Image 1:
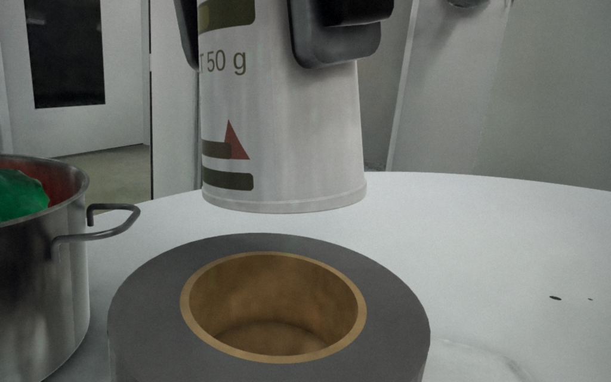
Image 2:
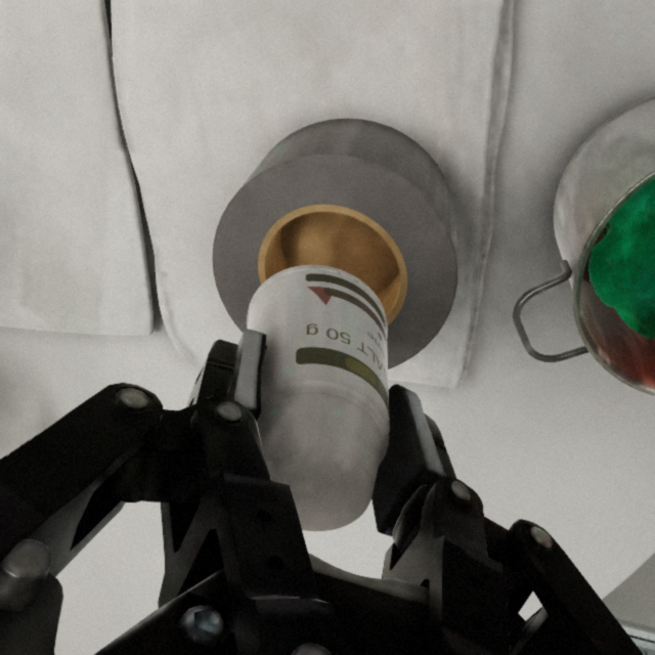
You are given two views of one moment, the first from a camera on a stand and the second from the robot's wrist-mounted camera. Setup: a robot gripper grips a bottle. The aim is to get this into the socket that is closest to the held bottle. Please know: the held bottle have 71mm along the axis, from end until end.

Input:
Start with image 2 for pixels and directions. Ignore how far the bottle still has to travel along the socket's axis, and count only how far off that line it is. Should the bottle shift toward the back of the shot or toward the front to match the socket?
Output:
Toward the front
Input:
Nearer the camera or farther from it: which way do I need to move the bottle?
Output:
Nearer the camera.
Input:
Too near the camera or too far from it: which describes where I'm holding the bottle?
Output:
Too far from it.
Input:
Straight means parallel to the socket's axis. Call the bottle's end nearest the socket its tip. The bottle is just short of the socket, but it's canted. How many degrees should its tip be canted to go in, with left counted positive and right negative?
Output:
-8°
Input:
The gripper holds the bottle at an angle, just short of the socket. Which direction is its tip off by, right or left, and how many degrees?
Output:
Left, 8 degrees
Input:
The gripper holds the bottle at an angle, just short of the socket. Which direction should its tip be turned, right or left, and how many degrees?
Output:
Right, 8 degrees
